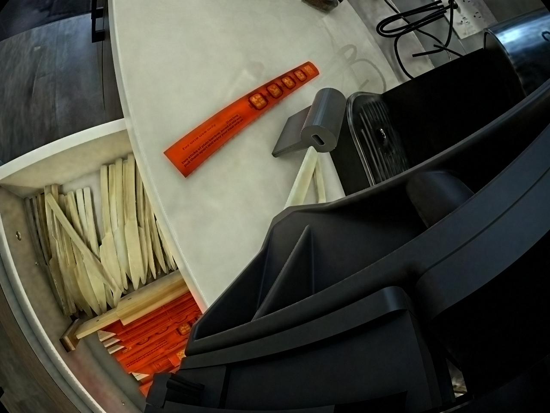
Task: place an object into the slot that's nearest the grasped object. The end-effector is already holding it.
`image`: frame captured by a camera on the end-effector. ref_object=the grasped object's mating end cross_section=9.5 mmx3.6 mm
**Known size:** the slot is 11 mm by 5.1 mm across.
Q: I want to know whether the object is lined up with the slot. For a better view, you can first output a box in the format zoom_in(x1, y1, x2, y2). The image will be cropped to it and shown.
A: zoom_in(260, 120, 360, 220)
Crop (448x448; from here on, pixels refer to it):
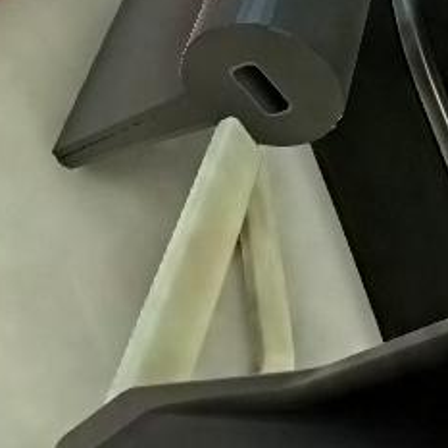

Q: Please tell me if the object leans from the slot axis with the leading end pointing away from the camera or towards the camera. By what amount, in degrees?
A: Away, 15.3 deg

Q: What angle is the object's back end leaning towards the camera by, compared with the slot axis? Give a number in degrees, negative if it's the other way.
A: 15.3

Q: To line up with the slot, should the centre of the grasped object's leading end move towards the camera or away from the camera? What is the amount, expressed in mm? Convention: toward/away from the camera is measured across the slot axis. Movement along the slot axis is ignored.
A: Towards, 3.0 mm

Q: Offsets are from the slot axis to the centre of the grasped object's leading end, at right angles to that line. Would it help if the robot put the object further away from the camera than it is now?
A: No

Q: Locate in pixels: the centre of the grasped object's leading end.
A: (242, 135)

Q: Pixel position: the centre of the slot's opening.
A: (261, 89)

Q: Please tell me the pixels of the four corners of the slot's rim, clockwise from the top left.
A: (228, 71), (253, 62), (292, 107), (268, 115)

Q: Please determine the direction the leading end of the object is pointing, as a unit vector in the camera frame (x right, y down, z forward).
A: [0.32, -0.71, 0.63]

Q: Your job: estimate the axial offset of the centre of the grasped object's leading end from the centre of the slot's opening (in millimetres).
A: 8.0 mm

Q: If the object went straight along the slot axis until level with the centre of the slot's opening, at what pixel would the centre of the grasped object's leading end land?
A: (254, 100)
